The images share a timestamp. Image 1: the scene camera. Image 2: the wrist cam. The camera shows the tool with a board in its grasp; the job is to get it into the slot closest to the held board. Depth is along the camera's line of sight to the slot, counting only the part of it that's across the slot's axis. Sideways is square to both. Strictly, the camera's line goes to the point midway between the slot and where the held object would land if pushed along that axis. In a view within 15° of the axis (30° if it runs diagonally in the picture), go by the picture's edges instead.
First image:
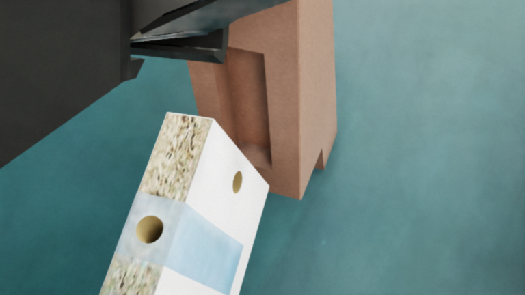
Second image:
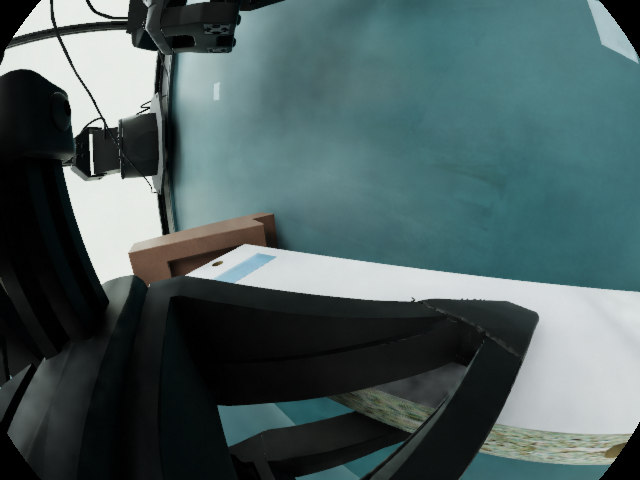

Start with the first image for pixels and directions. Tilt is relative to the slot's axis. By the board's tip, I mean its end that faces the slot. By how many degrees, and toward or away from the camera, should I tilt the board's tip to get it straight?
16 degrees, away from the camera.
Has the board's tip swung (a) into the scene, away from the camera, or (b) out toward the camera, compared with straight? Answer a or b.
b
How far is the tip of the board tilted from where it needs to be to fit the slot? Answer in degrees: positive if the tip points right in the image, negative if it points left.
-10°
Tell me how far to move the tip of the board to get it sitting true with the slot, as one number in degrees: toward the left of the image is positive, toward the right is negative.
-10°
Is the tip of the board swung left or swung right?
It's swung left.
